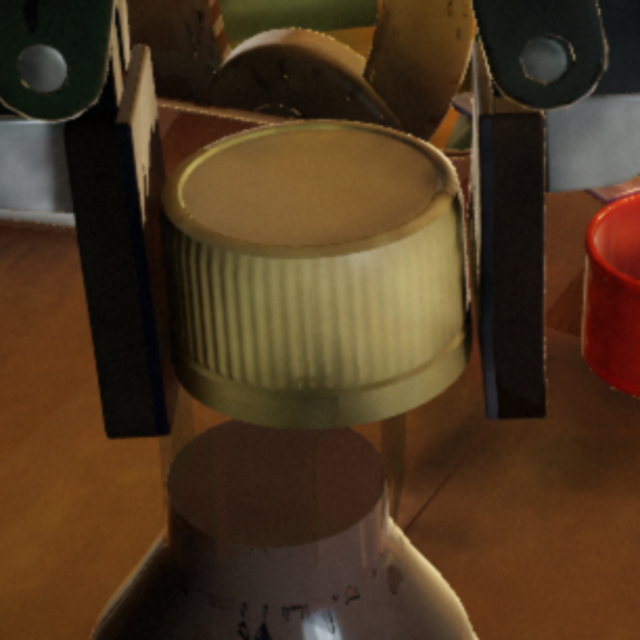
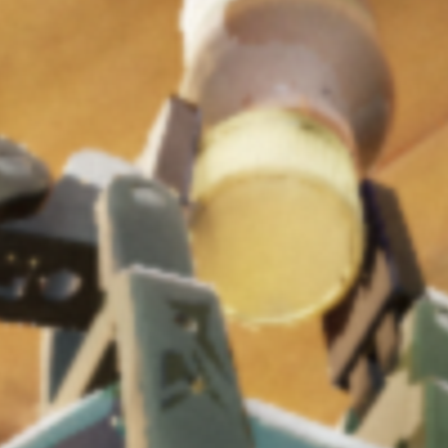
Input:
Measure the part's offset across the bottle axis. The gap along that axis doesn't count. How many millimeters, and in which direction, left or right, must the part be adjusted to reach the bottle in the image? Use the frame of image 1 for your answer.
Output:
4.6 mm, left
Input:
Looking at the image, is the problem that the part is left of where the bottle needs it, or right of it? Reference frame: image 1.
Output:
It's right of it.
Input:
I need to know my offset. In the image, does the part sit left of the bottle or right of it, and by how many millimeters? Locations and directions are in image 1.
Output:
Right of it, 4.6 mm
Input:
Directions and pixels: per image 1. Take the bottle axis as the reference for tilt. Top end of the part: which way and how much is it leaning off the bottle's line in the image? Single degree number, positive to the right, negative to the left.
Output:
-3°
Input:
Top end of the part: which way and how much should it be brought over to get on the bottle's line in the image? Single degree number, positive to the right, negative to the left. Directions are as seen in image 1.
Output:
3°
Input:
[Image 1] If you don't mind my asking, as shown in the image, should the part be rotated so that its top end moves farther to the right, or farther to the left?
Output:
Its top end should move 3° farther to the right.
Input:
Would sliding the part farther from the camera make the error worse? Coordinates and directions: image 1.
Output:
Yes
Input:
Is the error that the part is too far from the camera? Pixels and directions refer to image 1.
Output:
Yes
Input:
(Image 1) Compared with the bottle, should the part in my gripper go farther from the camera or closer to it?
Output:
It should go closer to the camera.
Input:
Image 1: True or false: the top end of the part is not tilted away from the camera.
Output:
False
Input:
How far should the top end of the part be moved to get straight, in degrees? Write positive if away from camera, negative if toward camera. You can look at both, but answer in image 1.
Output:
-4°
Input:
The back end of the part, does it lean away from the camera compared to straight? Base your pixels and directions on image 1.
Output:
Yes
